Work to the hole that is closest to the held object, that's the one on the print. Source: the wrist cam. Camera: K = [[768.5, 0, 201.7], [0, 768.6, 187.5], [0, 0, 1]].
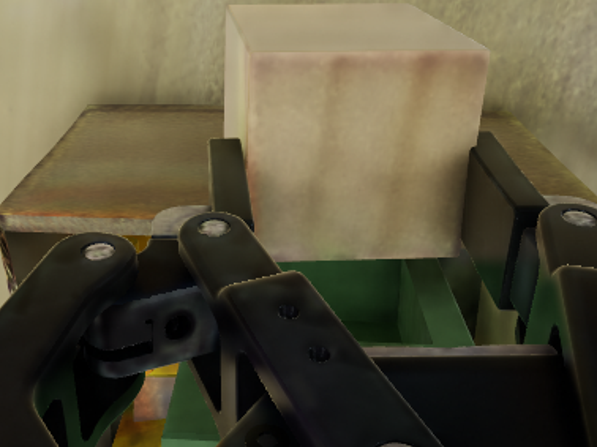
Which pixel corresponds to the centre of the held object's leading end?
(327, 211)
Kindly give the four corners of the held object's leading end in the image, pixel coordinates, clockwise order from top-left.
(223, 173), (392, 170), (460, 258), (243, 264)
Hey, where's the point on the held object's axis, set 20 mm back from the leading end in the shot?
(333, 134)
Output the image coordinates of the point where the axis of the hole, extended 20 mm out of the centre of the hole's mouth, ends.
(327, 222)
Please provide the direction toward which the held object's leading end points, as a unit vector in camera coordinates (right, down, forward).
[0.00, 0.92, 0.40]
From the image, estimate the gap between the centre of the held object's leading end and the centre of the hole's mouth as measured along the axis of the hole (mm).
28
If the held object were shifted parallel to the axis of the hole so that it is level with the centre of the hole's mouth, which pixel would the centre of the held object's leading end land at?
(323, 310)
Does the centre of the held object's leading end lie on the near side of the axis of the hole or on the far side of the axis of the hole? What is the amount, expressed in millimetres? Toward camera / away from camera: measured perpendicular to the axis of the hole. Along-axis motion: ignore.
12 mm to the near side
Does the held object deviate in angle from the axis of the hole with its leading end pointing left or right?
Left
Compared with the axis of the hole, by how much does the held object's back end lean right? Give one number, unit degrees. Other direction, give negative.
2
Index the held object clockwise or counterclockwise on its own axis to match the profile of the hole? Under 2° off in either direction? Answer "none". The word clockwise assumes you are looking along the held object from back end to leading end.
Clockwise
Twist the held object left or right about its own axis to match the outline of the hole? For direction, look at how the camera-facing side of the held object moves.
Left
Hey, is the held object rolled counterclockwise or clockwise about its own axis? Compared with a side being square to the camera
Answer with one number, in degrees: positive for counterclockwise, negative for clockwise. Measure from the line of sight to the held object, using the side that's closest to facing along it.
14
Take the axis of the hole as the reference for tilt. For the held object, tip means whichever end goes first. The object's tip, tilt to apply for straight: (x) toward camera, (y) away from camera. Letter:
x
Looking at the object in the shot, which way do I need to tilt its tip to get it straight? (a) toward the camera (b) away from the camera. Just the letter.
a
